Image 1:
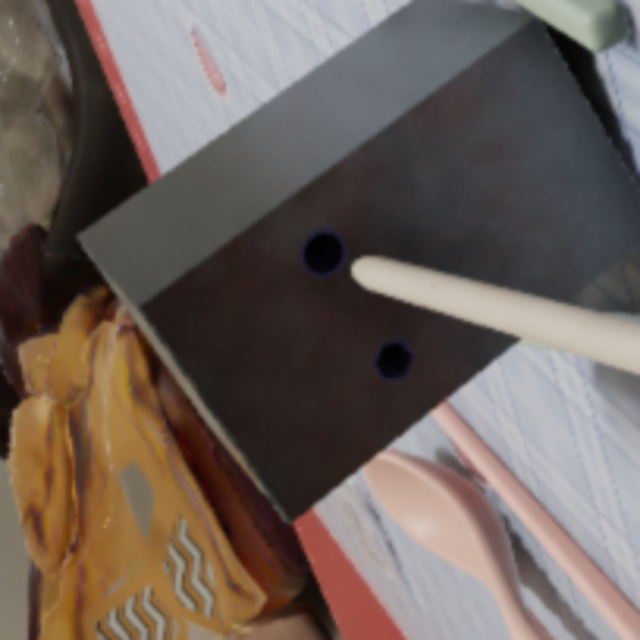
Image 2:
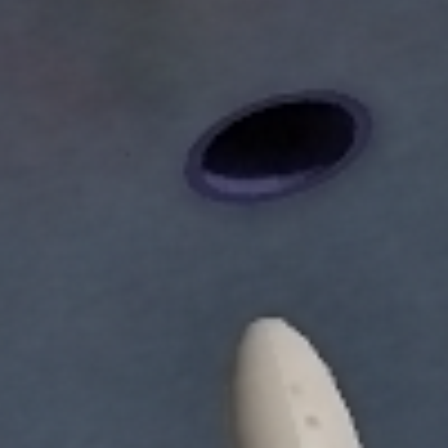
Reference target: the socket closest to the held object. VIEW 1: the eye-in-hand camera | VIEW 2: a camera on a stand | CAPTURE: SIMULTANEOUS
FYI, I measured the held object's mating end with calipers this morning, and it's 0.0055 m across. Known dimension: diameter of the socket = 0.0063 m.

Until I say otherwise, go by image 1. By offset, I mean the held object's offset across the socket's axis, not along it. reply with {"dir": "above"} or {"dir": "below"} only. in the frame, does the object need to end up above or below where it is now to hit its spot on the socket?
{"dir": "above"}
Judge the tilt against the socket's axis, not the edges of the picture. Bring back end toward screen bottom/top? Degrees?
Toward screen bottom, 3°
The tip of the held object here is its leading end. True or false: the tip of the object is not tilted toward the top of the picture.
True
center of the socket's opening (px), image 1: (323, 253)
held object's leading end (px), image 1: (355, 267)
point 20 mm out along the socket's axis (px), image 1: (366, 282)
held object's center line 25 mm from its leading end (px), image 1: (447, 293)
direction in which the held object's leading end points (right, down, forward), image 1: [-0.59, 0.00, 0.81]
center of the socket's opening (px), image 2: (278, 147)
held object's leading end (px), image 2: (260, 318)
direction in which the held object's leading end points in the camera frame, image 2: [-0.22, -0.91, 0.35]
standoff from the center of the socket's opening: 0.60 cm
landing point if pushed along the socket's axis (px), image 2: (220, 194)
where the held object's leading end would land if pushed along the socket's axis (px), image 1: (343, 259)
